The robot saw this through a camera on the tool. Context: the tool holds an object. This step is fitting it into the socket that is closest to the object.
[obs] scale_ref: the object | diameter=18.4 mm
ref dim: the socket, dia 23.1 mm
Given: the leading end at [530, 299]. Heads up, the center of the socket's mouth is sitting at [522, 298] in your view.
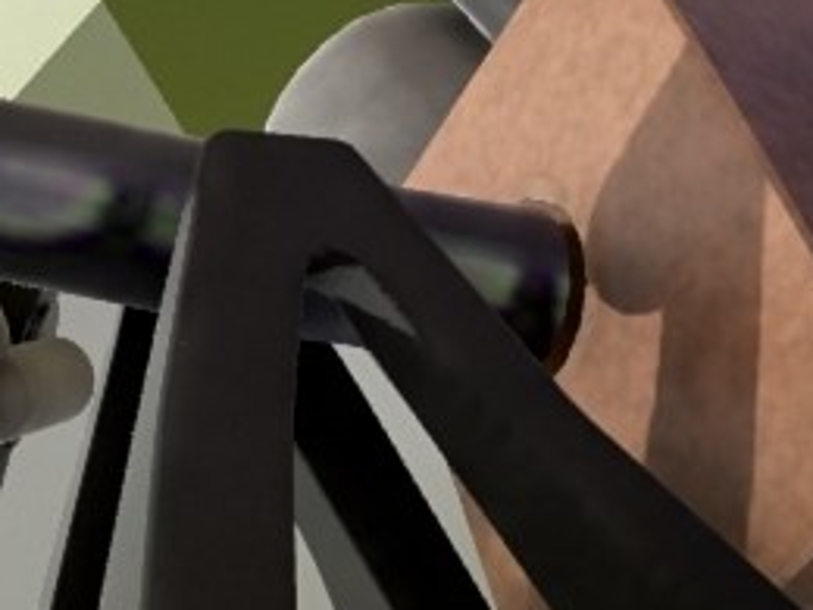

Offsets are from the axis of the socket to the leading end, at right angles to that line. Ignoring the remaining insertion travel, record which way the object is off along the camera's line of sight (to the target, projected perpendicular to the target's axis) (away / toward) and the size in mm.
Toward, 13.5 mm
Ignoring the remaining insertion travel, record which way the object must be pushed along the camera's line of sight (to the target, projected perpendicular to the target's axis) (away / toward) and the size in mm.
Away, 13.5 mm
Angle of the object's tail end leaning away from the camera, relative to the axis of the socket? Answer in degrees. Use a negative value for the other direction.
3
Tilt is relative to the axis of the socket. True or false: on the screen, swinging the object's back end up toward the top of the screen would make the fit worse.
True
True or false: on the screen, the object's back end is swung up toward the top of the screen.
True
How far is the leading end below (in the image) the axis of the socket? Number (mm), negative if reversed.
0.0
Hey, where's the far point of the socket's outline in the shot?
[467, 289]
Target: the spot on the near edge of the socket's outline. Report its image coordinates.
[584, 308]
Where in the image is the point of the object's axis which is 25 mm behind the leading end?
[310, 253]
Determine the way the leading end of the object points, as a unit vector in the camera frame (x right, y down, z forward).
[0.87, 0.16, 0.47]
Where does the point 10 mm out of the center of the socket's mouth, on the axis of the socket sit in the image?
[448, 286]
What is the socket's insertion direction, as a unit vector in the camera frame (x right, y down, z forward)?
[0.85, 0.11, 0.52]
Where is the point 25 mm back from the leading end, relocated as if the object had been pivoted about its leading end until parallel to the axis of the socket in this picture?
[314, 264]
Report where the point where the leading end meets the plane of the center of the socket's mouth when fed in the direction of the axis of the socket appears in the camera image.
[593, 310]
